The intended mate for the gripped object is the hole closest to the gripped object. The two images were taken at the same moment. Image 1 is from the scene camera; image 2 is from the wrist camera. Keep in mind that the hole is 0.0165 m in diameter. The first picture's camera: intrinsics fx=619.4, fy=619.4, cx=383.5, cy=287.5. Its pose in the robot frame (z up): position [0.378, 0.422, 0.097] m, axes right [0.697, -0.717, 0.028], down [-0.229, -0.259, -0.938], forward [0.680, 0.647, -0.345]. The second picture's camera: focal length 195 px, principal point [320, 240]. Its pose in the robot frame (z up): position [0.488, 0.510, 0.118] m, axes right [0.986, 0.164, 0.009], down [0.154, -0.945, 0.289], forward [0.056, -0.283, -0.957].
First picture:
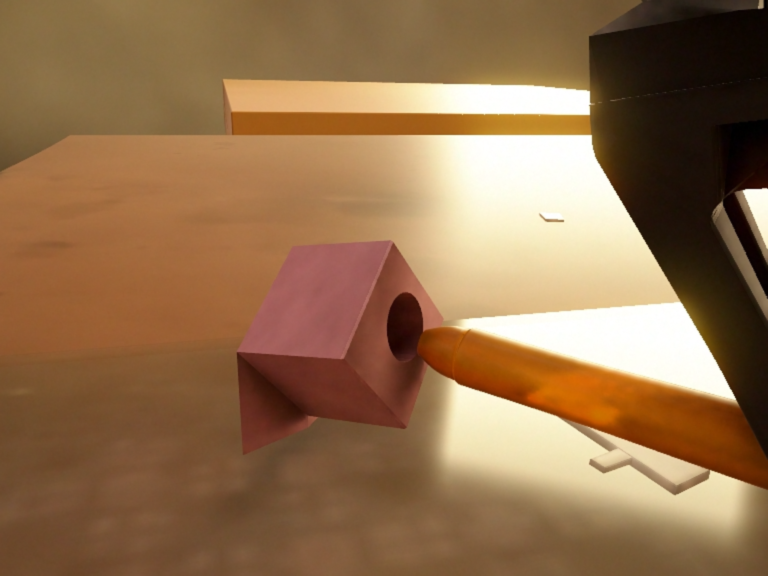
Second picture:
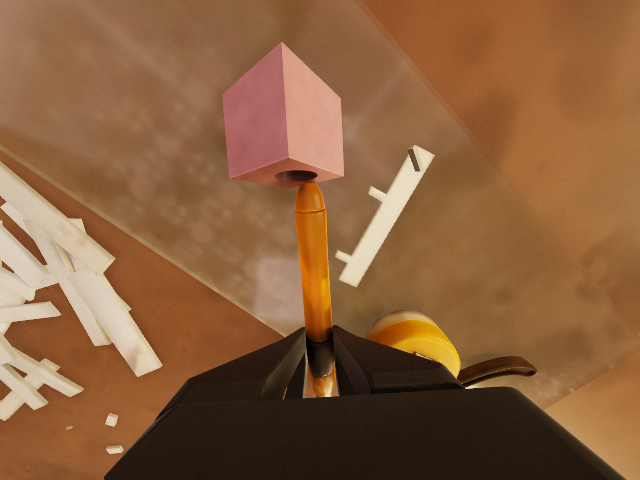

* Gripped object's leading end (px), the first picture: [423, 342]
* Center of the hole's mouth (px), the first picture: [405, 327]
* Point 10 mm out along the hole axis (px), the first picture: [443, 328]
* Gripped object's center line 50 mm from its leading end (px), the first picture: [639, 409]
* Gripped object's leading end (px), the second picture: [308, 182]
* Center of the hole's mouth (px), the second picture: [296, 176]
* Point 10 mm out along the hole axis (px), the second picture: [297, 202]
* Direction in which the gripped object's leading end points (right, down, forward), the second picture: [-0.06, -0.95, -0.32]
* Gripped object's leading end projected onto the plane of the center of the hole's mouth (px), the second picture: [308, 179]
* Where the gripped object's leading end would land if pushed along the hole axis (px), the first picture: [417, 342]
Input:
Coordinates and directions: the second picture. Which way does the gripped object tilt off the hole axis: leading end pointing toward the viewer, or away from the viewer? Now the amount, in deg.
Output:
Toward, 14 deg
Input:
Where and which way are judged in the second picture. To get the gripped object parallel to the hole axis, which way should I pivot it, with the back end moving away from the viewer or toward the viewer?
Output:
Toward
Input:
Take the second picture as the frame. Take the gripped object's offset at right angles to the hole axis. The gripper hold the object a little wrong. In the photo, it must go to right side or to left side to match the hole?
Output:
Left side
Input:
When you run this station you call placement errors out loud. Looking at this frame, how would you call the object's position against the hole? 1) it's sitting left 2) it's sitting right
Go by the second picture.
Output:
2
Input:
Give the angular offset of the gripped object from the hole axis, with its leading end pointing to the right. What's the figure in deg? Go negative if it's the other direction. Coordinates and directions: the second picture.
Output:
-1
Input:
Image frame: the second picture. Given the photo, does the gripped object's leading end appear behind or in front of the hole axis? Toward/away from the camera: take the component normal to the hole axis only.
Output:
Behind
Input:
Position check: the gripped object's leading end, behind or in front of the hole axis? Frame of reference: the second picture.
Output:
Behind
